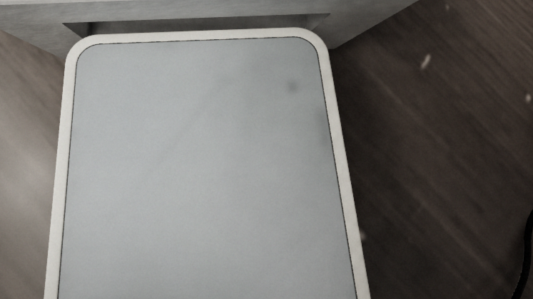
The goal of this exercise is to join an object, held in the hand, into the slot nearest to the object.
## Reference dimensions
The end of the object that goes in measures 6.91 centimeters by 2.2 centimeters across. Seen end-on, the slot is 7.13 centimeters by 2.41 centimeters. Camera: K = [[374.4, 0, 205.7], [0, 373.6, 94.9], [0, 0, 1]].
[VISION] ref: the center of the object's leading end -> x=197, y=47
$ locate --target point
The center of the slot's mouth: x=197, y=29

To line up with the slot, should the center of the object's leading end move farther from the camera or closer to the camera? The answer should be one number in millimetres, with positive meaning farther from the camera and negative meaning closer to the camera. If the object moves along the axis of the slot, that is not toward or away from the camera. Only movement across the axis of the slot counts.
0
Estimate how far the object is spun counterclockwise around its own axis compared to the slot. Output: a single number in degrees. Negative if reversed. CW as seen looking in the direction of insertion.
0
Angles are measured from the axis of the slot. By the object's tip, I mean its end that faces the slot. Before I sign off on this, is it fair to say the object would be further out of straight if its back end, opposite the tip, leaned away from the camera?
No
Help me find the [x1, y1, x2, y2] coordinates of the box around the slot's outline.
[61, 12, 331, 43]
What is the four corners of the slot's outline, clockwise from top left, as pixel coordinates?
x=61, y=22, x=331, y=12, x=306, y=34, x=88, y=43
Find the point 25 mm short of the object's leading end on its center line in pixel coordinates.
x=200, y=130
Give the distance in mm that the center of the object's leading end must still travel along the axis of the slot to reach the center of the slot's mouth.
5 mm
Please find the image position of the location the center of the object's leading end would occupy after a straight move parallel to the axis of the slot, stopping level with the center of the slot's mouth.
x=196, y=29
